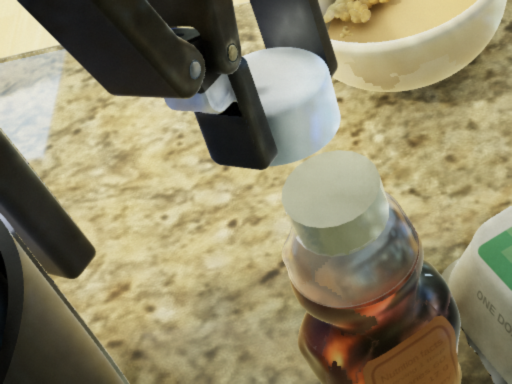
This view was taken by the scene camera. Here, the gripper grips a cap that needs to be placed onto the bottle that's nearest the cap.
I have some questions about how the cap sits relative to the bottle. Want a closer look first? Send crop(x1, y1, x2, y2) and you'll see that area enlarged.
crop(200, 40, 440, 280)
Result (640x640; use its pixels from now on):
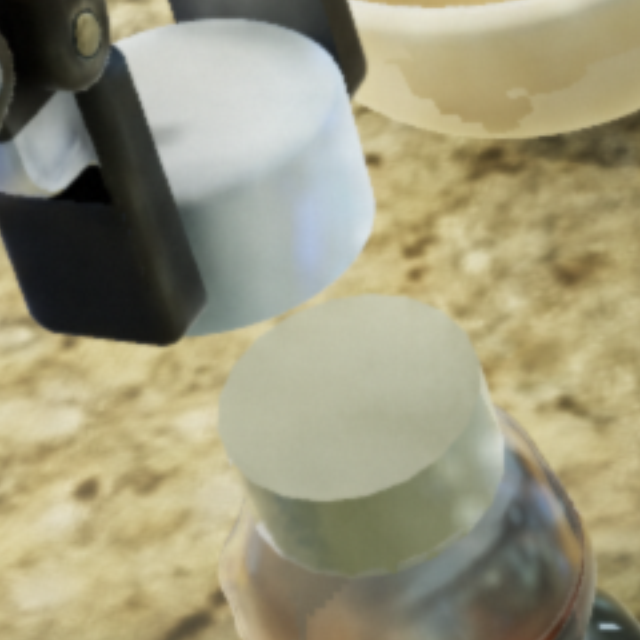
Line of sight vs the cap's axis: 53.8 deg
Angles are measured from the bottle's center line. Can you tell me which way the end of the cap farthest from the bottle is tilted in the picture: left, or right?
Right
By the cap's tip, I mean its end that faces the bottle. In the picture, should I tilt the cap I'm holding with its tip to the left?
No
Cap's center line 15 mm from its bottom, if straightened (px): x=178, y=146
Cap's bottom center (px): x=210, y=232
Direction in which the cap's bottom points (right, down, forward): [0.20, 0.75, 0.63]
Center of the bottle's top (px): x=347, y=393
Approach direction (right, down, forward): [0.28, 0.64, 0.72]
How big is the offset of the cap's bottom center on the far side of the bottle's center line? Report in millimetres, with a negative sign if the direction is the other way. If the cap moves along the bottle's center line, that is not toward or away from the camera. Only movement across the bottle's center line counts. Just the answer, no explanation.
+3
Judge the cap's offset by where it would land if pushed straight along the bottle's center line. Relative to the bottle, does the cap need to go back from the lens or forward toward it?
Forward toward the lens, 3 mm.
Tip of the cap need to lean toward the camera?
No
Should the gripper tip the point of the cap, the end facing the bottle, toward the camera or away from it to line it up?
Away from it
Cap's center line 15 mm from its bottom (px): x=187, y=134
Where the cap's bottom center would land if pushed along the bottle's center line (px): x=276, y=404
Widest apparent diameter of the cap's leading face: 332 px
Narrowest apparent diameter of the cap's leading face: 196 px
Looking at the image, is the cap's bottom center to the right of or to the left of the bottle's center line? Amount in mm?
Left, 9 mm
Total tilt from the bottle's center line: 8.9 deg
